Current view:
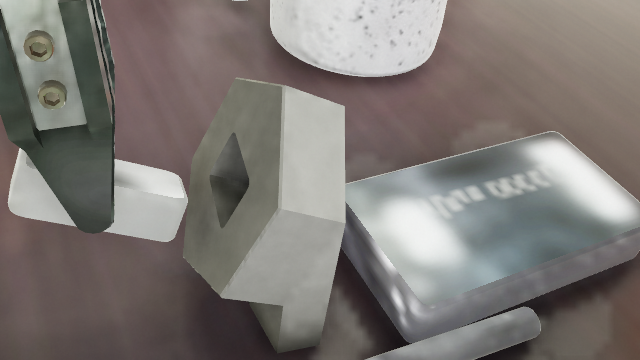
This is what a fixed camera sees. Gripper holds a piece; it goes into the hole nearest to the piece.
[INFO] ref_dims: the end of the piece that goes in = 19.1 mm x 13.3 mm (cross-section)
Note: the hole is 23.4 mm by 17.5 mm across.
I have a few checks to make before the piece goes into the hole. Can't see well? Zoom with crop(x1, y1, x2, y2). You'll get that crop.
crop(0, 10, 340, 350)
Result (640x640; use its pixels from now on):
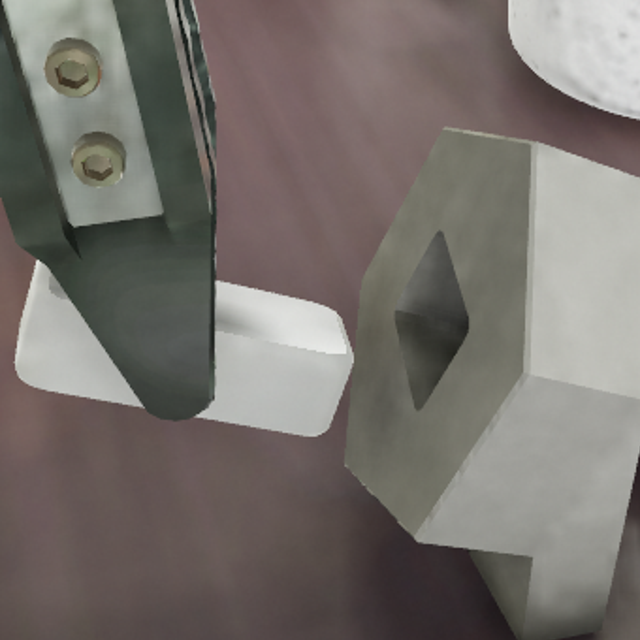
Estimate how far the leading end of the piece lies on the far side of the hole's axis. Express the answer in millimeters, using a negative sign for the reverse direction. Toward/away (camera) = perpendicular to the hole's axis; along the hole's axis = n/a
9.5
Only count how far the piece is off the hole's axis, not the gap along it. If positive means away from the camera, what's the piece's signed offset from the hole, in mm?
+9.5 mm
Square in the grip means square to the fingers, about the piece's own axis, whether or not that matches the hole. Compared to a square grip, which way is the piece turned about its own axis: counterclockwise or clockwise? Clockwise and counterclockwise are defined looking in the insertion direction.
counterclockwise
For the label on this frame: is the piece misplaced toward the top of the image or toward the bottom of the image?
Bottom
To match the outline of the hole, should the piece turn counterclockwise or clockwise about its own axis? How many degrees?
clockwise, 14°
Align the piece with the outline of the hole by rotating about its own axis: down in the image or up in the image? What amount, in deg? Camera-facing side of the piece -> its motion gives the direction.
down, 14°
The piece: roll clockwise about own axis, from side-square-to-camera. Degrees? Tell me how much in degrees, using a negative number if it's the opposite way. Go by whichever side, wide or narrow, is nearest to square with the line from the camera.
27
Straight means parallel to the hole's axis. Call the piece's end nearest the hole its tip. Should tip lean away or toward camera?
away
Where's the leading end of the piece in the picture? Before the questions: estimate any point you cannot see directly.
(336, 372)
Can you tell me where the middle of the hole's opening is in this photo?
(429, 318)
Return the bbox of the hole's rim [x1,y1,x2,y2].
[392, 224, 471, 417]
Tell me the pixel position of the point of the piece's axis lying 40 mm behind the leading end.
(41, 313)
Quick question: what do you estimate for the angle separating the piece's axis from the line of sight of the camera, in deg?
75°
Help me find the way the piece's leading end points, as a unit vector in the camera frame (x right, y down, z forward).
[0.86, 0.22, 0.47]
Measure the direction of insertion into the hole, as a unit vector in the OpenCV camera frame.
[0.82, 0.22, 0.53]
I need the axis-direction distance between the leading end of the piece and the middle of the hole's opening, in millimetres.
8.2 mm
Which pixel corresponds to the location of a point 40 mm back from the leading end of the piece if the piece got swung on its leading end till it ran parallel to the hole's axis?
(43, 312)
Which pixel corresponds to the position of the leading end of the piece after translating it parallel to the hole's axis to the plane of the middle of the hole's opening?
(388, 382)
